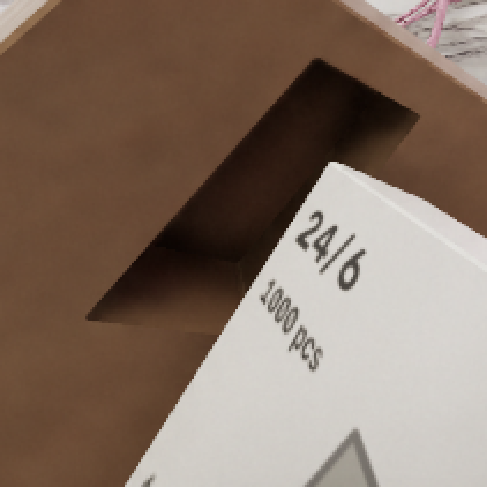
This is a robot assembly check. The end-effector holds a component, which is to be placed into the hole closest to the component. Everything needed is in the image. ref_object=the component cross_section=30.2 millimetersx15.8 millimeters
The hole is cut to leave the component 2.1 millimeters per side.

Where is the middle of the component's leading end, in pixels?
[298, 324]

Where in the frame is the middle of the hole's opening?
[282, 199]

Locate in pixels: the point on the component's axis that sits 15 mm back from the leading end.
[367, 415]

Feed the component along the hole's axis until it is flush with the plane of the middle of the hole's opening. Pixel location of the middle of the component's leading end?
[274, 229]

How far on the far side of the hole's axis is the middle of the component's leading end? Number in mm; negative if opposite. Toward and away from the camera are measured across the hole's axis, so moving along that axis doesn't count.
3.9

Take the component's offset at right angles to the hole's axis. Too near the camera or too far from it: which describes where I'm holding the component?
Too far from it.

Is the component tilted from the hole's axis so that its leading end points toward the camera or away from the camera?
away

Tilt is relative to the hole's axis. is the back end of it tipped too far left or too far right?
right

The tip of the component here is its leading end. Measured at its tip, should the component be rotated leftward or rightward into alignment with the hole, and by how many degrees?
Rightward, 12°

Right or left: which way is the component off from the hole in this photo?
It's off to the left.

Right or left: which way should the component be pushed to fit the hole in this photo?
It should be pushed to the right.

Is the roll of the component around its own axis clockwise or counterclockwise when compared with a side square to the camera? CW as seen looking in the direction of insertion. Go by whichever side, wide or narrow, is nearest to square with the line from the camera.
counterclockwise
